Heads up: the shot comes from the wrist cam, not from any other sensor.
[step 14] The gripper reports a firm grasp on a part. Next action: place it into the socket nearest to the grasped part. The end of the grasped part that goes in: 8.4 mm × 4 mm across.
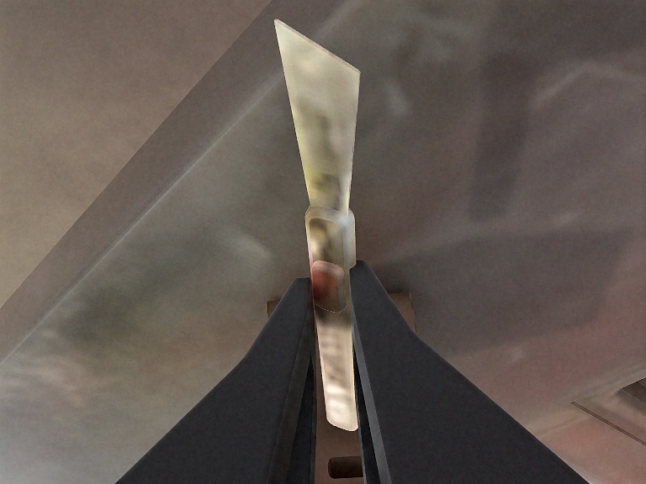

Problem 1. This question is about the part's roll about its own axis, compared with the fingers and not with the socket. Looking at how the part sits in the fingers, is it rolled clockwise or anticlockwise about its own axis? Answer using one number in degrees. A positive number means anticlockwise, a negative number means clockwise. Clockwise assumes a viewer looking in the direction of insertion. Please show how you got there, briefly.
Across its leading end, its midline runs from (330, 418) to (358, 428)
Square in the fingers, that would run from (329, 424) to (359, 422)
So it's rolled about 22° clockwise
=> -22

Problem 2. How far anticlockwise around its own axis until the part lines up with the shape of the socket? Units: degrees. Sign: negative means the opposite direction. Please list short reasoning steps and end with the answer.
Across its leading end, its midline runs from (330, 418) to (358, 428)
Matched to the socket, that would run from (329, 424) to (359, 422)
So it's rolled about 23° clockwise
=> 23

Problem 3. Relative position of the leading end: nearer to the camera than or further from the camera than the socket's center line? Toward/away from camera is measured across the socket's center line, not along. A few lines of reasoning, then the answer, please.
Leading end at (344, 423), socket at (347, 467)
Gap along the axis ≈ 13.1 mm
Pushed straight in, it lands at (345, 447)
Its miss has a component of 20.2 px further from the camera
Scale that way ≈ 3.68 px/mm
Offset = 20.2 / 3.68 = 5.5 mm
=> Further

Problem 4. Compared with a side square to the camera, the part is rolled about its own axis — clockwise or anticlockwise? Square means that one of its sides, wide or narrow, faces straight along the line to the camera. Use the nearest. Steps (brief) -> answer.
Across its leading end, its midline runs from (330, 418) to (358, 428)
Square to the camera, that would run from (329, 424) to (359, 422)
So it's rolled about 24° clockwise
=> Clockwise

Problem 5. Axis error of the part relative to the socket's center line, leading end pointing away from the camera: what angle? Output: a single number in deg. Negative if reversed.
0

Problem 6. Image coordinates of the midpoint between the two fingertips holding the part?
(331, 293)

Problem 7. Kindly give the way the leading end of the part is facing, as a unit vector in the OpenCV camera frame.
[0.06, 0.67, 0.74]

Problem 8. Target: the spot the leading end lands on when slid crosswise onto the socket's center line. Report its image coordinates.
(345, 444)
